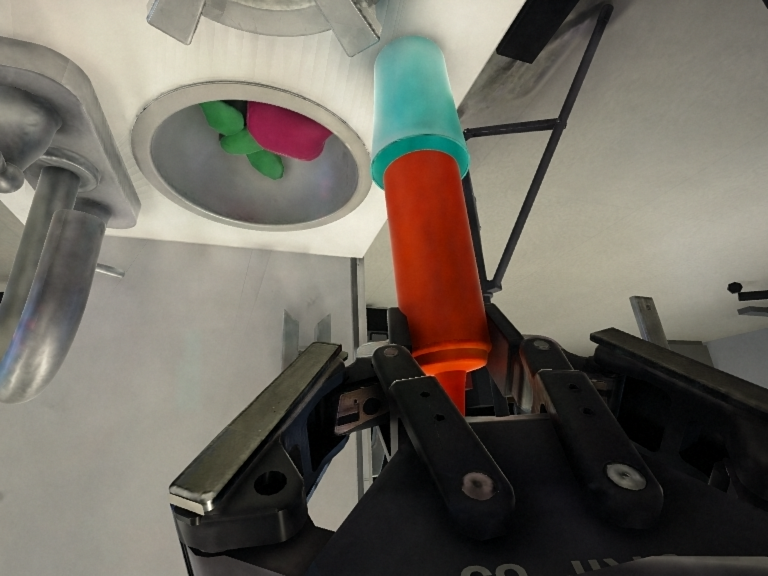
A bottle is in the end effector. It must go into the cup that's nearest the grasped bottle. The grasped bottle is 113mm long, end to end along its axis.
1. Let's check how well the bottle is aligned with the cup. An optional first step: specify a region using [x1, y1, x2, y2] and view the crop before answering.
[260, 30, 670, 440]
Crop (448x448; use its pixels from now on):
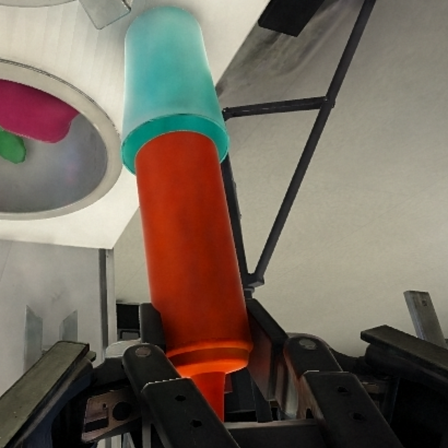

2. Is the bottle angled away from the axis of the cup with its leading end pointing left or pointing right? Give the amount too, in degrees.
2° left

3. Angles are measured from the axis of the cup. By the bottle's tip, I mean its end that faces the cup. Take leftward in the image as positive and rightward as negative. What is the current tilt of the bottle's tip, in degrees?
2°

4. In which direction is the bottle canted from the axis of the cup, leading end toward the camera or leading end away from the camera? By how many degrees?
0°

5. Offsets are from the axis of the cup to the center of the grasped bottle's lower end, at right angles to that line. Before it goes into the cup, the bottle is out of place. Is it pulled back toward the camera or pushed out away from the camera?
Pulled back

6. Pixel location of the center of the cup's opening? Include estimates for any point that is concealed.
[174, 152]

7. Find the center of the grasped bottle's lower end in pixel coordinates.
[175, 157]

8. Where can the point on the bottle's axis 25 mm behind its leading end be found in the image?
[182, 207]

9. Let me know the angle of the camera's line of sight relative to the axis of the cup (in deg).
53

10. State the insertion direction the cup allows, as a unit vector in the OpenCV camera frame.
[-0.05, -0.93, 0.36]

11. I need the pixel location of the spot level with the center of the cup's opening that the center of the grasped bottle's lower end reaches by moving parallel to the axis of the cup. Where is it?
[174, 146]

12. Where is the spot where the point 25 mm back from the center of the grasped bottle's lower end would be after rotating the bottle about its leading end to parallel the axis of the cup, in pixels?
[180, 207]

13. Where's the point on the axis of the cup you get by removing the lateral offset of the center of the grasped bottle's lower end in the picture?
[175, 163]
